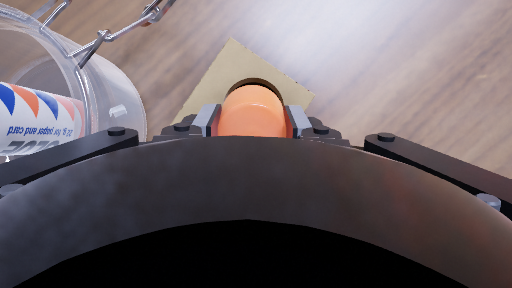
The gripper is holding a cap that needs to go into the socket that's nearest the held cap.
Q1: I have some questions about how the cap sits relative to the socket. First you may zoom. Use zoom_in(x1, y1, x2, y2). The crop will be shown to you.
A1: zoom_in(190, 60, 320, 190)
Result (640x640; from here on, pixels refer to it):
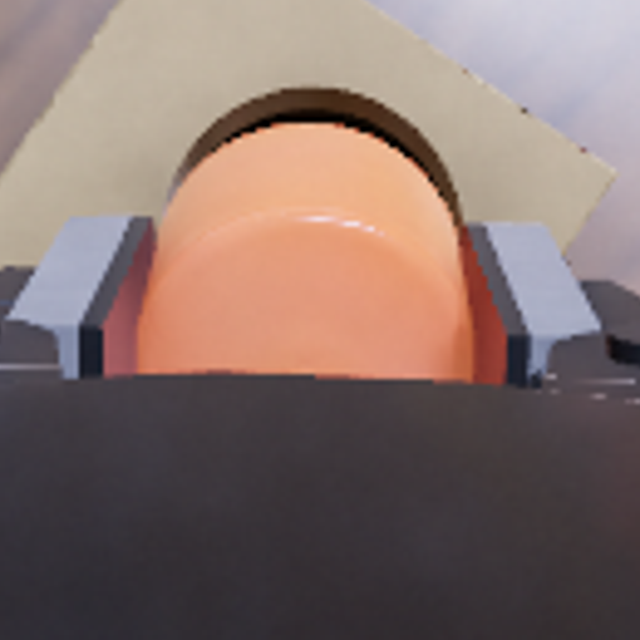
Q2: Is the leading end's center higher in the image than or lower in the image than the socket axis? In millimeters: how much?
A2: 4 mm lower
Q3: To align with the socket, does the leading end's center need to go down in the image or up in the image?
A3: Up
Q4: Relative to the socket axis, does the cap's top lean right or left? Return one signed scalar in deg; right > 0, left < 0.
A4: 0
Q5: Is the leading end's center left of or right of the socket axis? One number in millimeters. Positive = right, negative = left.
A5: 0
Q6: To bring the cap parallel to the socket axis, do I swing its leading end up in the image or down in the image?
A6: Down
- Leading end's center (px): [307, 272]
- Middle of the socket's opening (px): [312, 237]
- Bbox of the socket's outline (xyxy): [161, 86, 463, 388]
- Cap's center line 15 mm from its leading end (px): [306, 331]
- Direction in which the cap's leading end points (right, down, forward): [0.00, -0.39, 0.92]
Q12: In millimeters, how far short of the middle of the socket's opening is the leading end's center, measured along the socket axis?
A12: Hard to tell from nearly end-on: about 0 to 12 mm. A side view would settle it.
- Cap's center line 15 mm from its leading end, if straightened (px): [306, 261]
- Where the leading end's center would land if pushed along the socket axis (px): [307, 278]
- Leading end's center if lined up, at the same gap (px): [312, 229]
